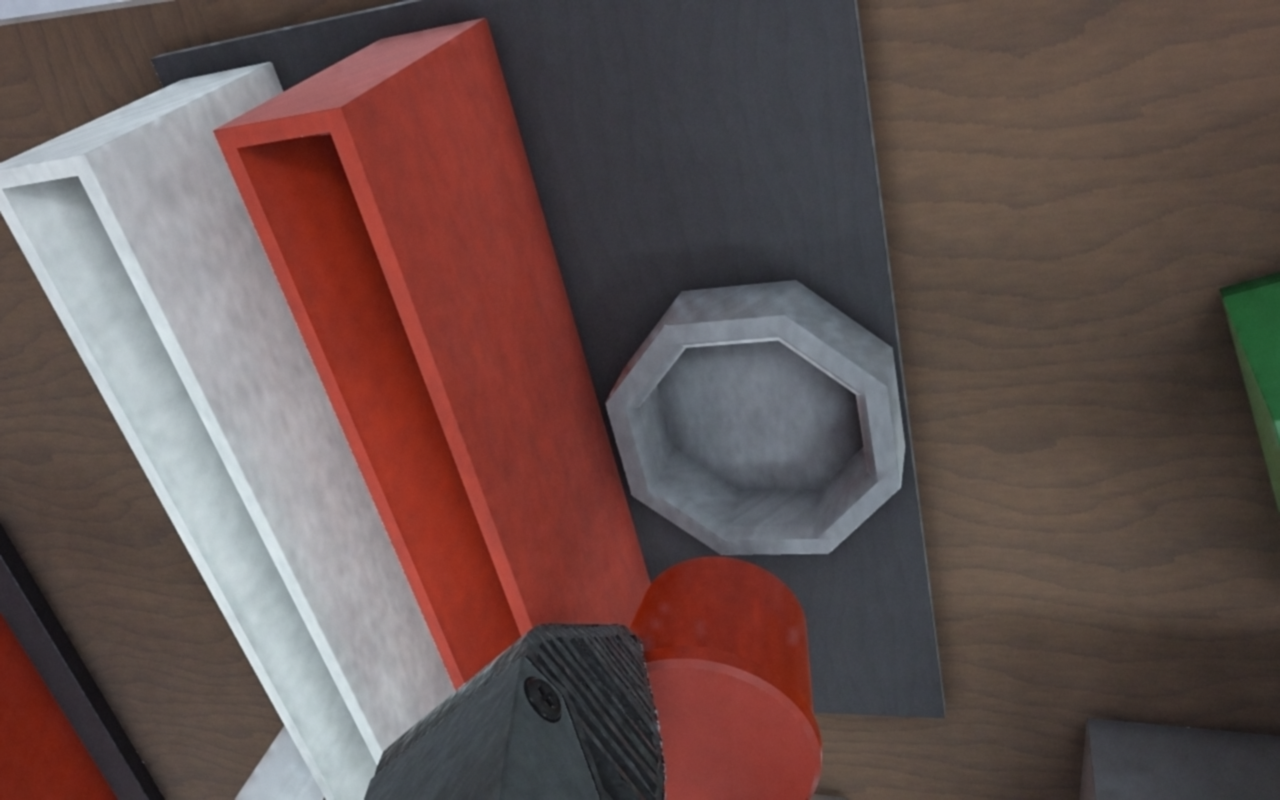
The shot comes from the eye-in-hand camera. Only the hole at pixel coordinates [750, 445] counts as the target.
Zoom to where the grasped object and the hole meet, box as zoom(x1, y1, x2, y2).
zoom(470, 200, 1070, 800)
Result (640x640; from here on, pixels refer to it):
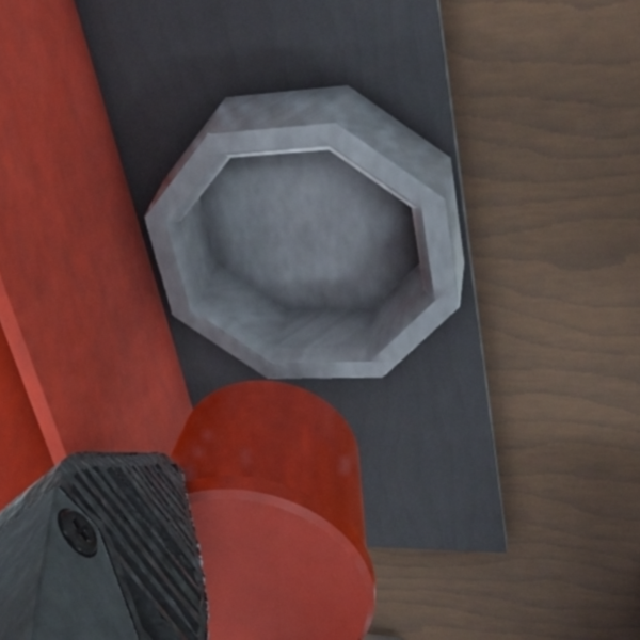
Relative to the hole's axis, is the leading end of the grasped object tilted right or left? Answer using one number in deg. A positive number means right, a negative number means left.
-4
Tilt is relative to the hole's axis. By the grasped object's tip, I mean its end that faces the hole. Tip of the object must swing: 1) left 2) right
2
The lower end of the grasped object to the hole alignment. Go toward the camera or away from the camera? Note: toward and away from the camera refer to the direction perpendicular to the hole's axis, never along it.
Toward
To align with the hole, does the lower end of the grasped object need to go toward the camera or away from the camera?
Toward
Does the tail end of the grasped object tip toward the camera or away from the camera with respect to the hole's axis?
Toward
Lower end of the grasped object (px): (269, 452)
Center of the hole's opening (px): (298, 262)
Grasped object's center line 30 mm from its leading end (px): (246, 575)
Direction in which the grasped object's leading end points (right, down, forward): [0.19, -0.46, 0.87]
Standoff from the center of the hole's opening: 18.1 mm
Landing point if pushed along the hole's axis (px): (287, 386)
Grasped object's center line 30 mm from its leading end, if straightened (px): (231, 583)
